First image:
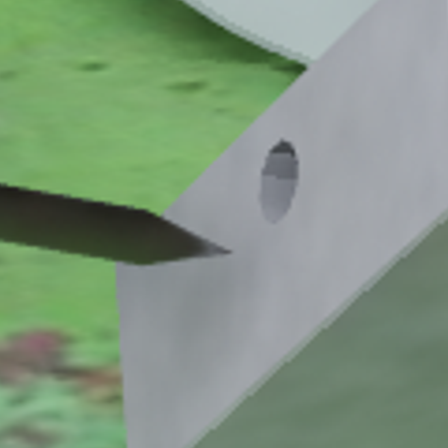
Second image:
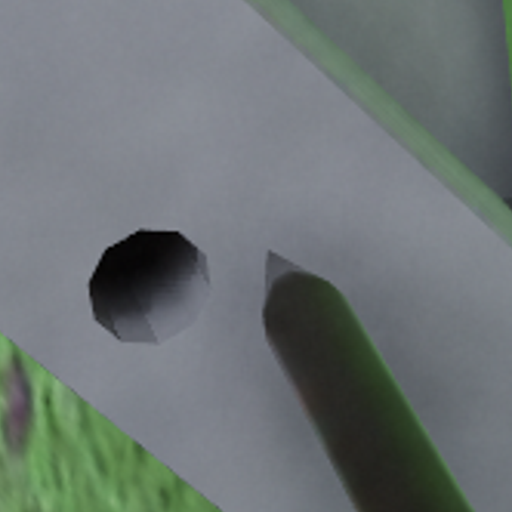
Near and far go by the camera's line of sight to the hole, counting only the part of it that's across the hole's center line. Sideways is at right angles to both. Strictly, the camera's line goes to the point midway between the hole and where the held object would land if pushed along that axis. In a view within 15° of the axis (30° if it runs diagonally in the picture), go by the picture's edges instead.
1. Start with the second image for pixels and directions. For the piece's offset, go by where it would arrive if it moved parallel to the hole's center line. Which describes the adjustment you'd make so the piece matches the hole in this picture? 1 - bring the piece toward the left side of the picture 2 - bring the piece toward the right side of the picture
1

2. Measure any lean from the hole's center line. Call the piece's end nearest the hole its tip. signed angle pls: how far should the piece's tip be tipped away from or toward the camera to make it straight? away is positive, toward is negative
+5°
